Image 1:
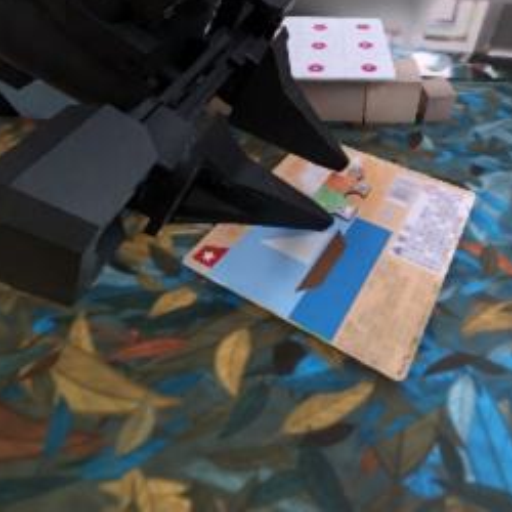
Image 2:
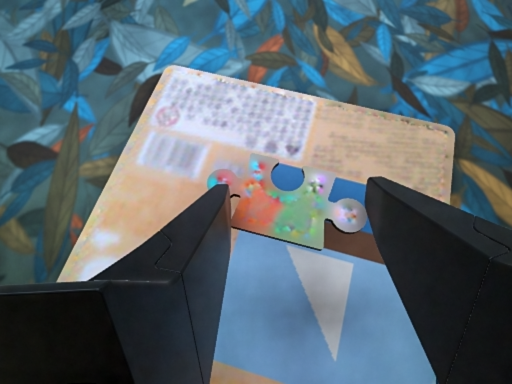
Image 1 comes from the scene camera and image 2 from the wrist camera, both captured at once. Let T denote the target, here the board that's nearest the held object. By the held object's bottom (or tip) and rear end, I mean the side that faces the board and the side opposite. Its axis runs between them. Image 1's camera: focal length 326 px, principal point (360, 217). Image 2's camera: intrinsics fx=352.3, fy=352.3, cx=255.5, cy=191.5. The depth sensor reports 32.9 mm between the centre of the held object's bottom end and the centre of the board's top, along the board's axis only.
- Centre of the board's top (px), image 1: (343, 224)
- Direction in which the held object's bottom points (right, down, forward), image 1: [-0.01, 0.64, 0.77]
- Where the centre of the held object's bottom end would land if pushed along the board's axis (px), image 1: (340, 231)

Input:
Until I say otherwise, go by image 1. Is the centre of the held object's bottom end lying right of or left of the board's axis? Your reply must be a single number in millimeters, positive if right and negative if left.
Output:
-2.4

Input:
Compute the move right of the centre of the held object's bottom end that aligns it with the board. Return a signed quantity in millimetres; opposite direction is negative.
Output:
2.4
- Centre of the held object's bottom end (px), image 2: (284, 201)

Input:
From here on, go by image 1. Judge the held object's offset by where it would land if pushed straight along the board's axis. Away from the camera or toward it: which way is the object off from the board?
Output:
toward

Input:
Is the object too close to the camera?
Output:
Yes.
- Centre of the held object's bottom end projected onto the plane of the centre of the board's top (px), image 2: (279, 231)
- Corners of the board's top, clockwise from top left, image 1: (178, 261), (310, 133), (477, 193), (403, 385)
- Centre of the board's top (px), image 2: (264, 229)
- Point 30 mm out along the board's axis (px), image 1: (344, 193)
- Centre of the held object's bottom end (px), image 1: (340, 197)
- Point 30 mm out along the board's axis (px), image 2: (265, 201)
